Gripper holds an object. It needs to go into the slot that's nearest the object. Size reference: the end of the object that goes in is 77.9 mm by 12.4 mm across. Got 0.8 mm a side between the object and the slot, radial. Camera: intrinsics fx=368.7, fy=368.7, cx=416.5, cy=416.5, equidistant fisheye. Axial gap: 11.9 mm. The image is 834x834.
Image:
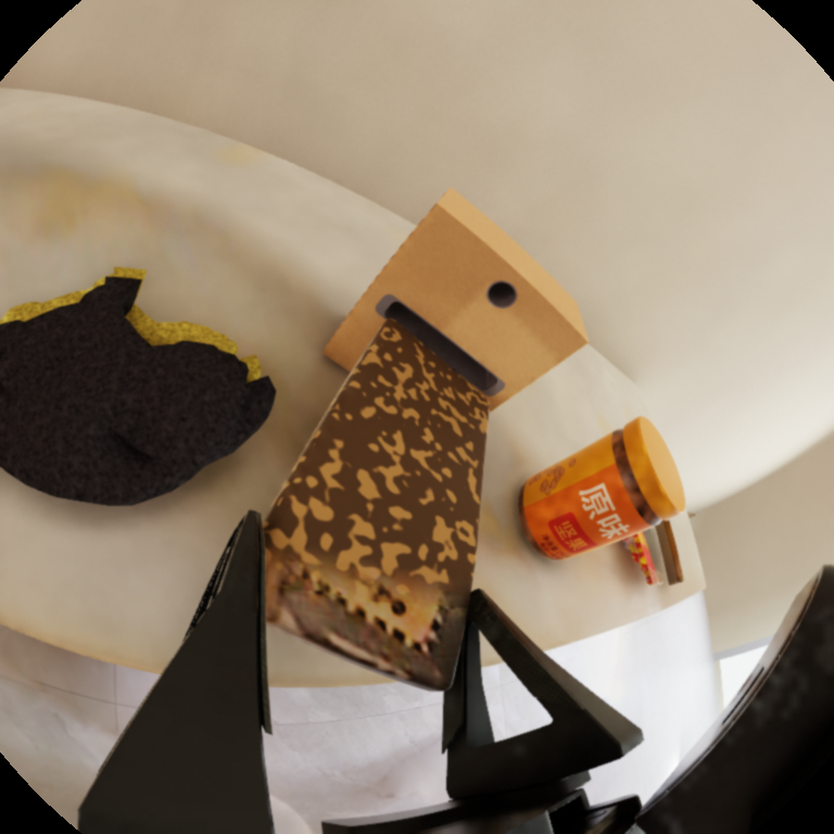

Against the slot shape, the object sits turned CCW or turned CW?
CW
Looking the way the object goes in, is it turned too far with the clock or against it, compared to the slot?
With it
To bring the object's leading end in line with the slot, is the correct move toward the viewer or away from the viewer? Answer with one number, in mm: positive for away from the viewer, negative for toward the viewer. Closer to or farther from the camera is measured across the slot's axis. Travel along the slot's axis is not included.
-4.2
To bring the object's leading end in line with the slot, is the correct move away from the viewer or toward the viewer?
toward
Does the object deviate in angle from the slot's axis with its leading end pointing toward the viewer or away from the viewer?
away
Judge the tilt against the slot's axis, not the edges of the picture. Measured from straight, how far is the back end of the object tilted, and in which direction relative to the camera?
6°, toward the camera
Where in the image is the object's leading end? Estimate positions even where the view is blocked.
(437, 365)
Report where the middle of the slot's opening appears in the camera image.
(443, 348)
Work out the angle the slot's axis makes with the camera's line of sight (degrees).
35°
